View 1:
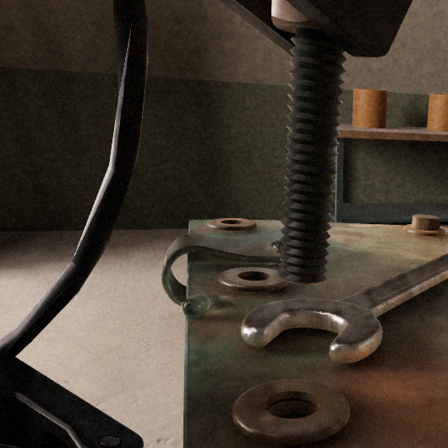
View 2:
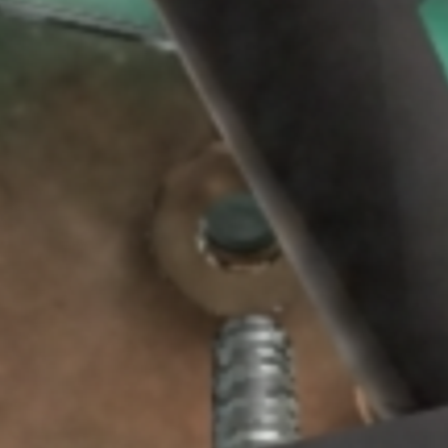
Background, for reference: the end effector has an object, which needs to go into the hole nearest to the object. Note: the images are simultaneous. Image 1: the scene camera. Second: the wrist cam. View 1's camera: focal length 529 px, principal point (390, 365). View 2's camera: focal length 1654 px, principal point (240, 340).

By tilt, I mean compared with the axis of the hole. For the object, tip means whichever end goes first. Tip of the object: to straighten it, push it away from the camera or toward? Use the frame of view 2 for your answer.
Away
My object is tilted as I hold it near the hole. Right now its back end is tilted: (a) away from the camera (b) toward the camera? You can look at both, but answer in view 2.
a
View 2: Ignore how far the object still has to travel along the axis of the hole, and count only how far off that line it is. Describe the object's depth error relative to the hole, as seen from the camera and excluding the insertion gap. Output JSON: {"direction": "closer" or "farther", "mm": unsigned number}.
{"direction": "farther", "mm": 1.6}
